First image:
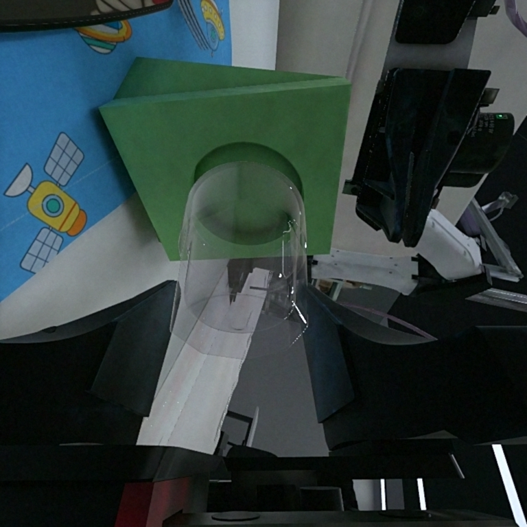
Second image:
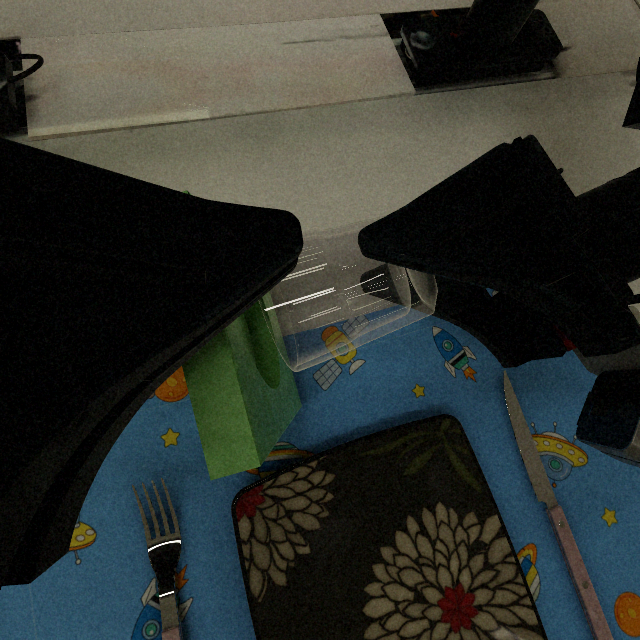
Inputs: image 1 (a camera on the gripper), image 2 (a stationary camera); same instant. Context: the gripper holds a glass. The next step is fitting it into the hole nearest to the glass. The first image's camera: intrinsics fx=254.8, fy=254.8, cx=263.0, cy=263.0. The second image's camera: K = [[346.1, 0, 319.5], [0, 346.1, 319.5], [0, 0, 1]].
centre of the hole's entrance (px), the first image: [246, 201]
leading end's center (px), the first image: [245, 217]
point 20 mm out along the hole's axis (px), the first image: [244, 216]
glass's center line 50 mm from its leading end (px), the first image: [242, 267]
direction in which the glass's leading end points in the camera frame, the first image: [-0.01, -0.71, 0.71]
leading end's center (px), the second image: [276, 308]
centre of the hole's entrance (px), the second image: [258, 322]
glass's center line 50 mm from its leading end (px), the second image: [352, 283]
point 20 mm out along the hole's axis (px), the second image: [288, 313]
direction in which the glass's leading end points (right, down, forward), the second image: [-0.95, 0.30, 0.07]
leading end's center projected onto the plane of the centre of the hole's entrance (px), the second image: [255, 314]
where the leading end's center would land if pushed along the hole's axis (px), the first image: [247, 208]

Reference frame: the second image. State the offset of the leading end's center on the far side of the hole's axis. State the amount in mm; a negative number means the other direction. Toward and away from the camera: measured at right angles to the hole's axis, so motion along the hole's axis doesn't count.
1.0

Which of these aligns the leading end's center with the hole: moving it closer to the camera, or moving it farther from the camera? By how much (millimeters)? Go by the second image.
closer, 1.0 mm

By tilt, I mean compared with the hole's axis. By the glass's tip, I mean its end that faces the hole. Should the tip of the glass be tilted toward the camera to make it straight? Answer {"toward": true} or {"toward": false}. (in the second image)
{"toward": true}

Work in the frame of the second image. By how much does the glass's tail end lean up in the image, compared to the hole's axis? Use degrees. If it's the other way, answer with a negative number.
1

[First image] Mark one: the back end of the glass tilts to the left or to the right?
right

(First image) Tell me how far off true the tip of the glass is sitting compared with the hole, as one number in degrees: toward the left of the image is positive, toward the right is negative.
2°
